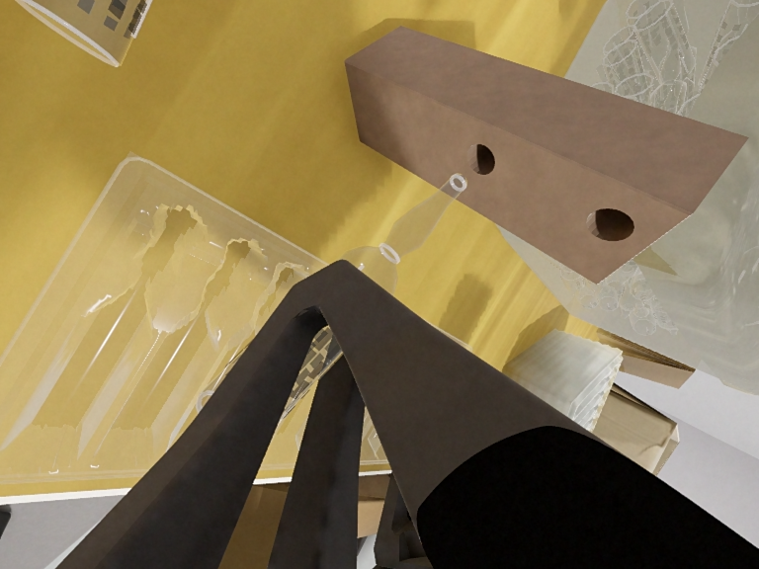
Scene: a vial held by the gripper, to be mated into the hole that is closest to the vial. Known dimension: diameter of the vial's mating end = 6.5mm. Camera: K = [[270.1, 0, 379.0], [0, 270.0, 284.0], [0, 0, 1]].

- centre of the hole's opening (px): (480, 159)
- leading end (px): (464, 176)
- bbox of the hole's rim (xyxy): [467, 143, 495, 174]
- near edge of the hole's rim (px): (491, 150)
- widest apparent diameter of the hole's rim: 33 px
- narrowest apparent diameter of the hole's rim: 26 px
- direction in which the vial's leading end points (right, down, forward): [0.67, -0.71, 0.22]
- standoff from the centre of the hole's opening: 4.1 mm
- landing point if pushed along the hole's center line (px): (473, 168)
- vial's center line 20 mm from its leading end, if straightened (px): (415, 218)

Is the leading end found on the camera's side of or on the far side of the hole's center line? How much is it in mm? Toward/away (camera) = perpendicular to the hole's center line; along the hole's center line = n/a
3.9 mm to the far side

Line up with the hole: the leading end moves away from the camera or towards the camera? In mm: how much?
3.9 mm towards
